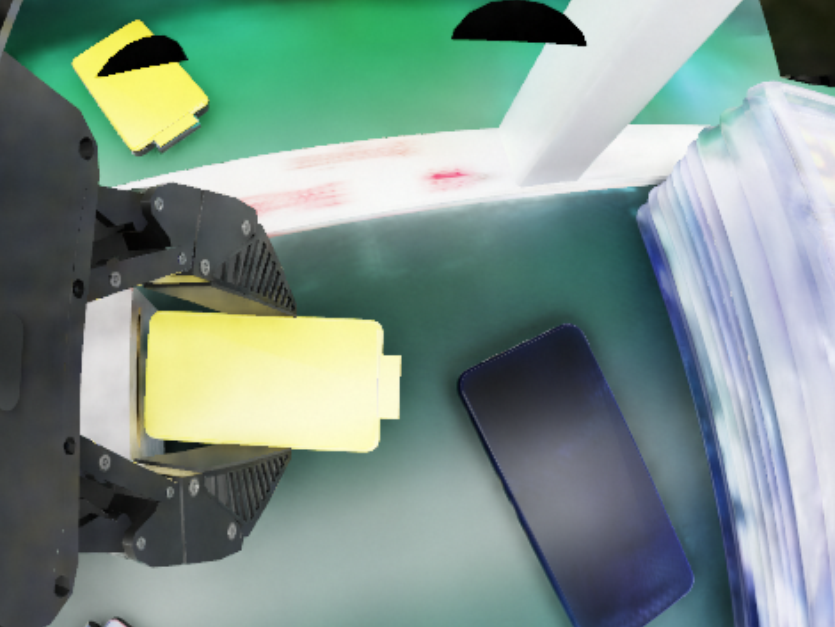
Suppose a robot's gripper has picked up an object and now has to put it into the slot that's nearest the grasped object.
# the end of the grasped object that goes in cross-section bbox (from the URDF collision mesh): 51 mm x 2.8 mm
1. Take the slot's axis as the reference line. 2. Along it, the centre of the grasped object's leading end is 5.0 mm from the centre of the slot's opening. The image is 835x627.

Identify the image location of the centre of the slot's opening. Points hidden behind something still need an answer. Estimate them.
(137, 375)

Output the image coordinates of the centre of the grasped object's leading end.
(146, 373)

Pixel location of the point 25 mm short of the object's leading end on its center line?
(202, 377)

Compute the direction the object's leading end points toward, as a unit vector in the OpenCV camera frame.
[-0.99, -0.05, -0.15]

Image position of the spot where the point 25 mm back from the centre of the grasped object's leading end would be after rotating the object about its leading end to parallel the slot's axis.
(204, 371)

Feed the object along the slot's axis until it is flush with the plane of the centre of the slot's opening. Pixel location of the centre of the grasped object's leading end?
(134, 374)

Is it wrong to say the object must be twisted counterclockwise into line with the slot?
Yes

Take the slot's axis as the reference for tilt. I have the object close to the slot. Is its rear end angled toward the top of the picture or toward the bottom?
Bottom

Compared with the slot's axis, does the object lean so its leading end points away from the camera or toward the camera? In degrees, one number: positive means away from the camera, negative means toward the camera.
+6

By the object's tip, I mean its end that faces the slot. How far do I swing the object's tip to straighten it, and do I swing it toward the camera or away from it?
6°, toward the camera

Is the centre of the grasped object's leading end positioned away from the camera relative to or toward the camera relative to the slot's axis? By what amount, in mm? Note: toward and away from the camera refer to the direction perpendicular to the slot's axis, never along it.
Hard to tell from this view: somewhere between 6.0 mm toward and 4.0 mm away. I'd look again from closer, or from another side.
